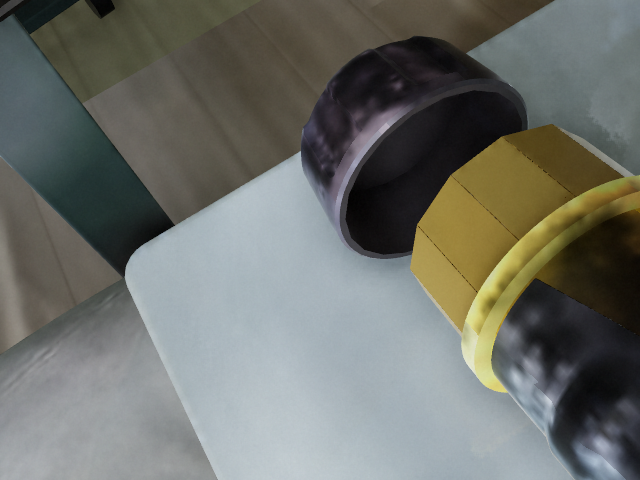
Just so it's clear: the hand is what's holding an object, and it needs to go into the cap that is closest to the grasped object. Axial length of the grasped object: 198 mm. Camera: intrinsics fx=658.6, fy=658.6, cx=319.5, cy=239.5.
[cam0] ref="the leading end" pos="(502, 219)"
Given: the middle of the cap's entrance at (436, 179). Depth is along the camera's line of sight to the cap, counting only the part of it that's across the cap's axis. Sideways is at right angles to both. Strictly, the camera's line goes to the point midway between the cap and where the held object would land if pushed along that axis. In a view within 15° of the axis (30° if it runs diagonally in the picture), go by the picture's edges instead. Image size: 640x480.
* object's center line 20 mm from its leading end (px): (566, 280)
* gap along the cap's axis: 0.0185 m
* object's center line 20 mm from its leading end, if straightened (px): (565, 286)
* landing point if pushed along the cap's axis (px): (453, 167)

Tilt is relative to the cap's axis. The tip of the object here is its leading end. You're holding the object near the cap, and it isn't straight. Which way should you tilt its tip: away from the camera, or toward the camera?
toward

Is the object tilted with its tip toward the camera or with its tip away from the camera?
It's tilted 6° with its tip away from the camera.
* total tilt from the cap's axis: 7 degrees
